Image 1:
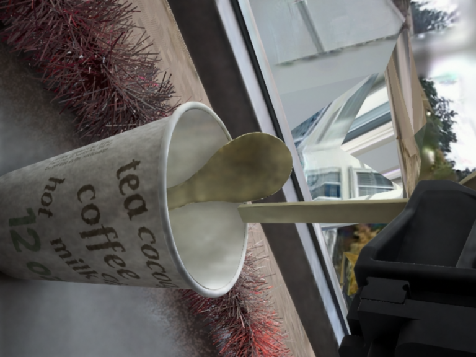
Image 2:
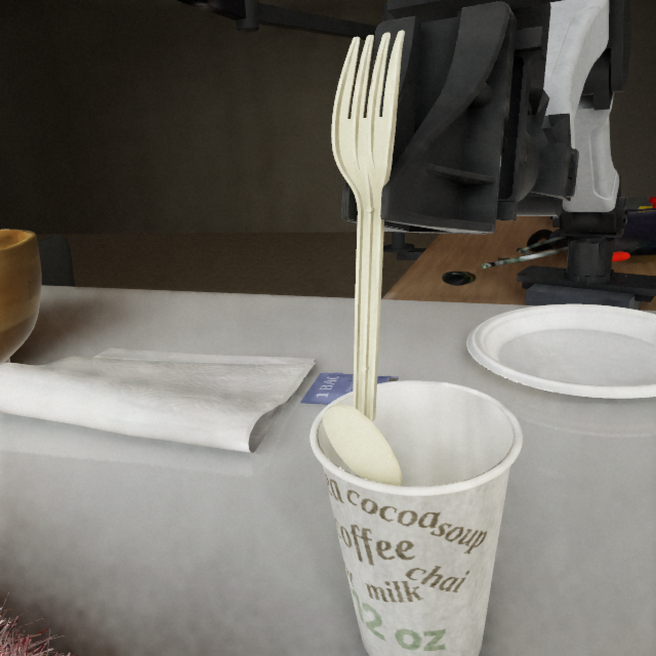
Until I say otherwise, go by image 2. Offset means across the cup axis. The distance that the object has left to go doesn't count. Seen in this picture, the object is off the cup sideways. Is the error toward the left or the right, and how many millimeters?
Toward the left, 21 mm
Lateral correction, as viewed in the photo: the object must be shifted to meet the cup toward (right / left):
Right
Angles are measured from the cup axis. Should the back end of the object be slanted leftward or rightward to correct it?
It should be slanted leftward.
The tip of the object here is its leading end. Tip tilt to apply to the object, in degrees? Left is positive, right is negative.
-5.1°
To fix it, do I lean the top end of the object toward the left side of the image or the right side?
Left side
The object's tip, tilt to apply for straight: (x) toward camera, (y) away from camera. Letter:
y
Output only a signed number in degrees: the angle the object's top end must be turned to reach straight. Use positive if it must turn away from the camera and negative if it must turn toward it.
-9.4
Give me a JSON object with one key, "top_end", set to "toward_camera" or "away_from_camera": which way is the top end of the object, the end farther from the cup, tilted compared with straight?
{"top_end": "away_from_camera"}
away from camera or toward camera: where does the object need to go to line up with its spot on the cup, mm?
away from camera, 3 mm
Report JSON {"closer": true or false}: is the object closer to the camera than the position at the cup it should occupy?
{"closer": true}
